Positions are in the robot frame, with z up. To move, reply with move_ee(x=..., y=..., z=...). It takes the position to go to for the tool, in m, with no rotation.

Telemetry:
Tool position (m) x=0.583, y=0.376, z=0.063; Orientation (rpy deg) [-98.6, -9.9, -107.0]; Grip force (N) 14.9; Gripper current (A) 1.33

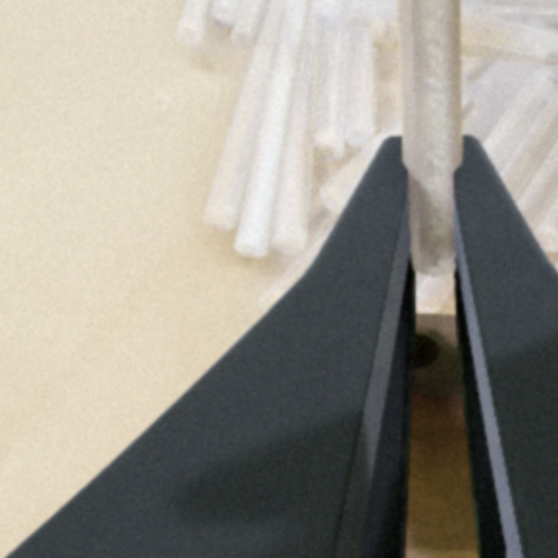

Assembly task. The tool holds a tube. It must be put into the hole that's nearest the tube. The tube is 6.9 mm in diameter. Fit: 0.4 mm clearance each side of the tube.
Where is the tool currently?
x=0.583, y=0.376, z=0.063
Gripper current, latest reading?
1.33 A
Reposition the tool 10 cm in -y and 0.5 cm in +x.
move_ee(x=0.588, y=0.276, z=0.063)
